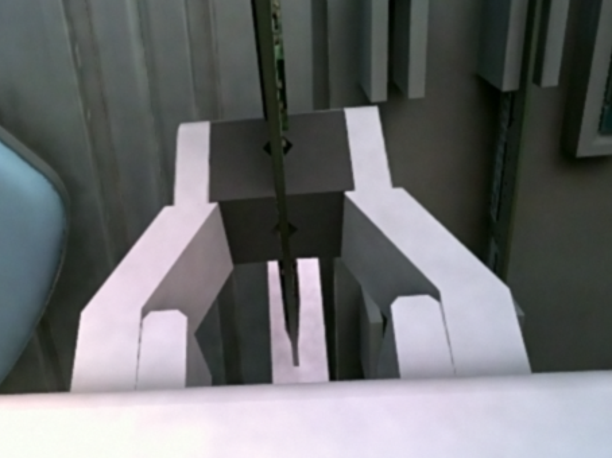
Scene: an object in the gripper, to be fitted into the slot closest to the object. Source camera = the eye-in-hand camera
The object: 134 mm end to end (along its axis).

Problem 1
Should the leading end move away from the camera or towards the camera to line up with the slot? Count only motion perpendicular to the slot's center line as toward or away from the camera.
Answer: Away

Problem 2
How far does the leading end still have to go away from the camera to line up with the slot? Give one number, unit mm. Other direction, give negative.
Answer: +12.4

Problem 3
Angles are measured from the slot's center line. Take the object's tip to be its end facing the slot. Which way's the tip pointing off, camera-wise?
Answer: Away from the camera.

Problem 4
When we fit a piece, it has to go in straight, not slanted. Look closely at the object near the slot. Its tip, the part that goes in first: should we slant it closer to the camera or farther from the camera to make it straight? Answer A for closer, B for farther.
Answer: A

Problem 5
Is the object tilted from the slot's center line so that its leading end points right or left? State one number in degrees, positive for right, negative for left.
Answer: 0
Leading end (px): [292, 308]
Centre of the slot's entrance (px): [290, 285]
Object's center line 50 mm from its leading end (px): [283, 203]
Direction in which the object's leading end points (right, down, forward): [0.14, 0.47, 0.87]
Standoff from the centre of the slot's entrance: 11.1 mm
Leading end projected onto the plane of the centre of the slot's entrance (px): [293, 325]
